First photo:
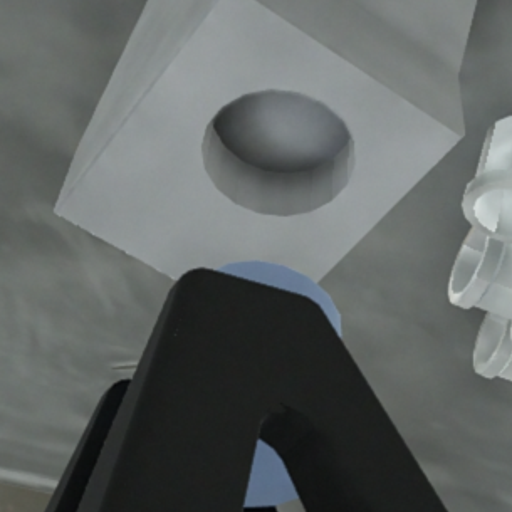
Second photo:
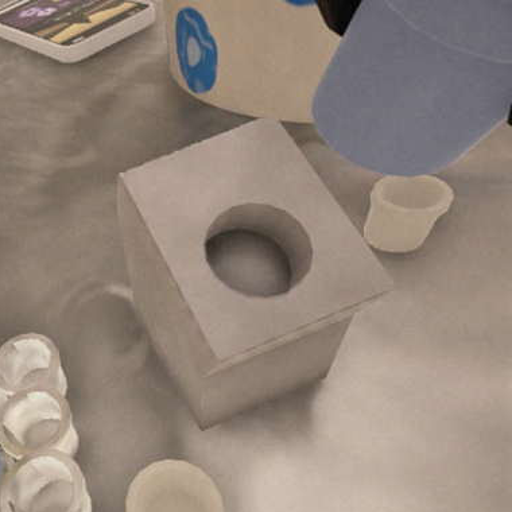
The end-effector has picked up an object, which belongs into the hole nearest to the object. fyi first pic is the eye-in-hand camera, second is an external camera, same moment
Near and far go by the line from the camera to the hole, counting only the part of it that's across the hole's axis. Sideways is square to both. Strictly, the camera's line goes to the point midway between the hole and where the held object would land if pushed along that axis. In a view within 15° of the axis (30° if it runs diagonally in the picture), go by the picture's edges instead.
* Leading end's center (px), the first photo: (264, 319)
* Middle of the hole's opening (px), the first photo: (278, 155)
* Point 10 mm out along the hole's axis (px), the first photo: (272, 200)
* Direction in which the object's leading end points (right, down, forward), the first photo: [0.15, -0.57, 0.81]
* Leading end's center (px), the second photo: (384, 121)
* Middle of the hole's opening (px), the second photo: (257, 248)
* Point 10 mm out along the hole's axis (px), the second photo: (276, 221)
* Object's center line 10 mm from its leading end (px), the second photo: (457, 30)
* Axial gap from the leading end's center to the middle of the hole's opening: 0.0354 m
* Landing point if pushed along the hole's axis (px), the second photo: (272, 260)
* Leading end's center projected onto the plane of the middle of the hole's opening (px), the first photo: (285, 133)

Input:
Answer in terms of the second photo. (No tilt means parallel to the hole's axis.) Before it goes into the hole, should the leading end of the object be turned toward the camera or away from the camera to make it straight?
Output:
away

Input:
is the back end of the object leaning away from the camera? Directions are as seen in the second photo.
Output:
yes

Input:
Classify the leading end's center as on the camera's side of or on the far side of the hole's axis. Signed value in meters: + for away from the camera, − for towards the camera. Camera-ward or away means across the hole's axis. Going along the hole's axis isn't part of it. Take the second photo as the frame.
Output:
-0.0006
